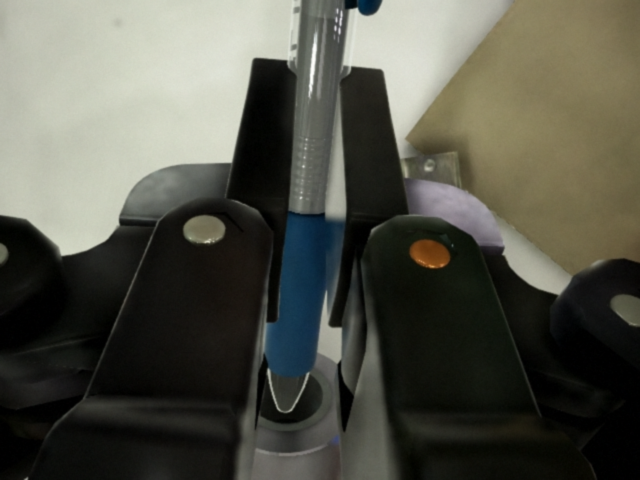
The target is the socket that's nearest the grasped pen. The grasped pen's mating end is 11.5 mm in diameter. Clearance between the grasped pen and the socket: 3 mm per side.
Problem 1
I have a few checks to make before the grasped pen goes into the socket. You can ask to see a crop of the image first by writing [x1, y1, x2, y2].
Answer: [160, 230, 400, 470]
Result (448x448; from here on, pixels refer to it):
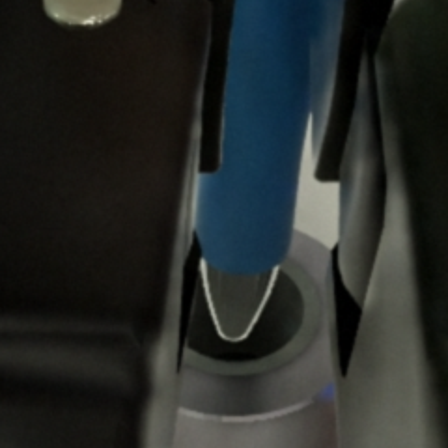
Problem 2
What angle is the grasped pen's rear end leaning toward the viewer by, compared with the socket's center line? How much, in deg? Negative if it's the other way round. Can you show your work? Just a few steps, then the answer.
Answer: If it were straight, the grasped pen would be seen about 42° from end-on
It's seen about 40° from end-on
Its rear end leans 42 - 40 = 2° toward the viewer, so its leading end points away from the viewer
Answer: +2
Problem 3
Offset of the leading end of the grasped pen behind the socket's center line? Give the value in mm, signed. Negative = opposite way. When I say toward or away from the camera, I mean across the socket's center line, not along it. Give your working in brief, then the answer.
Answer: Leading end at (233, 328), socket at (236, 306)
Gap along the axis ≈ 0.4 mm
Pushed straight in, it lands at (233, 331)
Its miss has a component of 24.5 px toward the viewer
Scale that way ≈ 6.15 px/mm
Offset = 24.5 / 6.15 = 4.0 mm
Answer: -4.0
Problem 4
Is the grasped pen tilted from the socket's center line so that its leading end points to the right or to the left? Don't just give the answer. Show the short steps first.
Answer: Leading end at (233, 328)
30 mm back along its center line: (253, 142)
If it were straight, that would be at (238, 136)
The difference has a component of 15.3 px to the right
At about 9.26 px/mm, that's 15.3 / 9.26 = 1.7 mm
Its rear end leans asin(1.7 / 30) = 3° that way, so its leading end points to the left
Answer: left
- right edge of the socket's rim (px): (304, 307)
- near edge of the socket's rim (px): (234, 361)
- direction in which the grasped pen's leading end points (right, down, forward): [-0.11, 0.83, 0.55]
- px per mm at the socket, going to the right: 7.9
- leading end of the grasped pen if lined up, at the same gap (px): (236, 304)
